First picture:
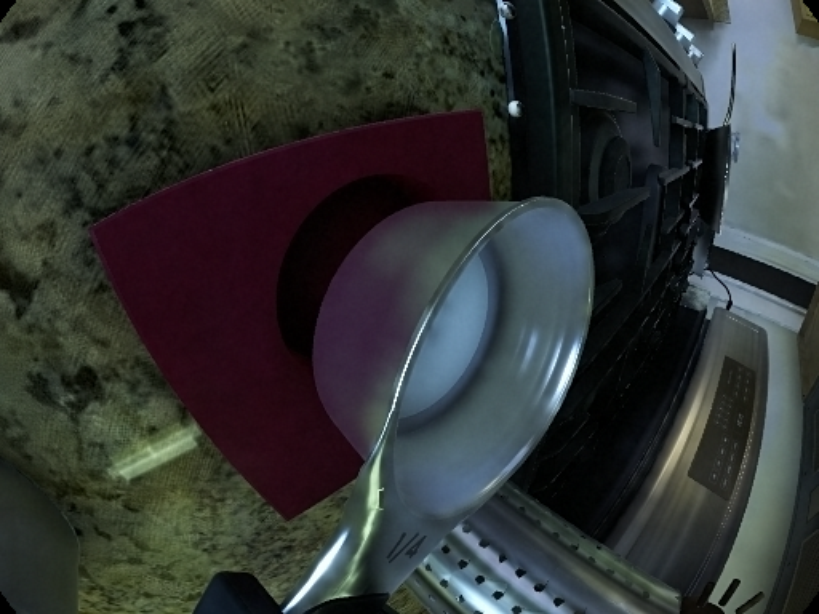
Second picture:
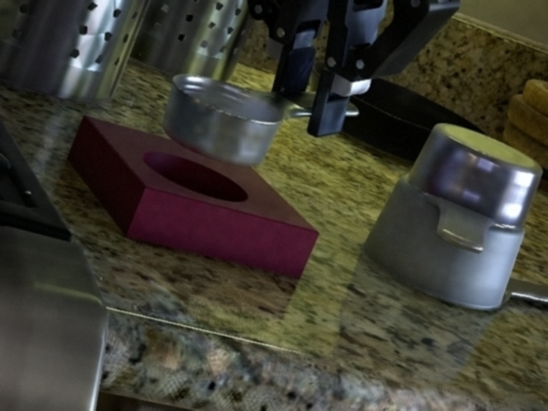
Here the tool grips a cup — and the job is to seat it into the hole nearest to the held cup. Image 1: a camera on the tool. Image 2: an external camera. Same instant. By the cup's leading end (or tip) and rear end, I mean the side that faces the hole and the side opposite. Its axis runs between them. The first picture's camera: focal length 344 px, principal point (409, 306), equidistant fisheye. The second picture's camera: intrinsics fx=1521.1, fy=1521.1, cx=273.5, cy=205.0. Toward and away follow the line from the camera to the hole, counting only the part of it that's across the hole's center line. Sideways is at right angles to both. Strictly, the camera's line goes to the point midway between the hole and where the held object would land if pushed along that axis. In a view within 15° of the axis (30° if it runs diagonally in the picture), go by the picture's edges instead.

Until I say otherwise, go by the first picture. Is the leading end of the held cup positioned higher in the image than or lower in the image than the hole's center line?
Lower
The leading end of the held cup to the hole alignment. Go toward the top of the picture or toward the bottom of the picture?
Up
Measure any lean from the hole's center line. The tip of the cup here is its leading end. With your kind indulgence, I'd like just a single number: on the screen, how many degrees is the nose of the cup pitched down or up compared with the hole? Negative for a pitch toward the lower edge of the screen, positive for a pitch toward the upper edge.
-4°
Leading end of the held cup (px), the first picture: (423, 329)
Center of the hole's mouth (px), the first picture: (386, 289)
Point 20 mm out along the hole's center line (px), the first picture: (441, 317)
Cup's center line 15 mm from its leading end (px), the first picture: (478, 355)
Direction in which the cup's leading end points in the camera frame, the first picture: [-0.65, -0.28, 0.70]
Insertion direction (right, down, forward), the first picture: [-0.62, -0.33, 0.72]
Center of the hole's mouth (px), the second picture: (195, 176)
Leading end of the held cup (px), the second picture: (211, 144)
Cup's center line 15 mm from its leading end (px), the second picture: (221, 117)
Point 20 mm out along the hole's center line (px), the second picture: (209, 140)
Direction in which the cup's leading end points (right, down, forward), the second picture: [-0.34, 0.89, 0.29]
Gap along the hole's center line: 17.5 mm
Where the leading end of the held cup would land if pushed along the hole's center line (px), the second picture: (198, 176)
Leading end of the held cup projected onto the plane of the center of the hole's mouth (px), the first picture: (378, 303)
